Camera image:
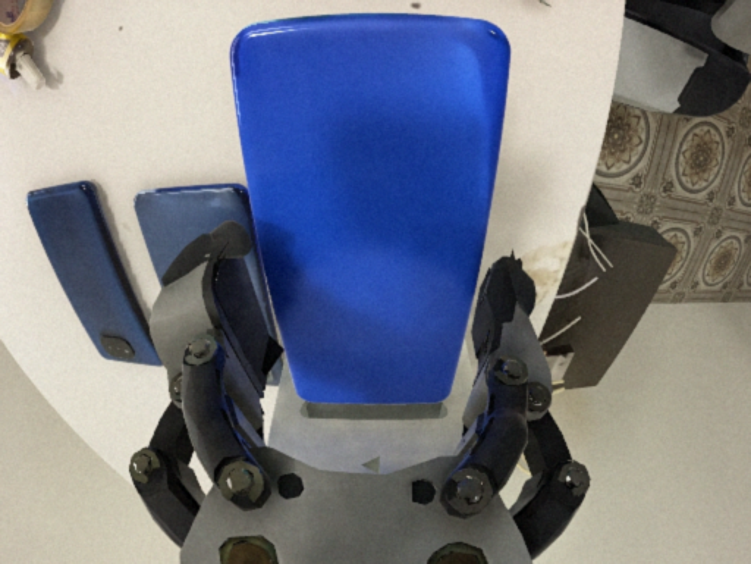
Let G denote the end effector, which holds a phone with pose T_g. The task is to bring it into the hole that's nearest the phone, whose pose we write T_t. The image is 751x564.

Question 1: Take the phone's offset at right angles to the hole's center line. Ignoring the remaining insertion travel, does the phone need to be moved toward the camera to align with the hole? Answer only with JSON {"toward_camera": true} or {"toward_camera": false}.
{"toward_camera": false}
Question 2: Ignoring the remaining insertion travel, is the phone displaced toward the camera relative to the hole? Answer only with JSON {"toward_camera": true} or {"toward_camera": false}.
{"toward_camera": true}
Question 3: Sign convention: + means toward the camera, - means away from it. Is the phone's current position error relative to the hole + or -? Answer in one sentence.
The error is +.
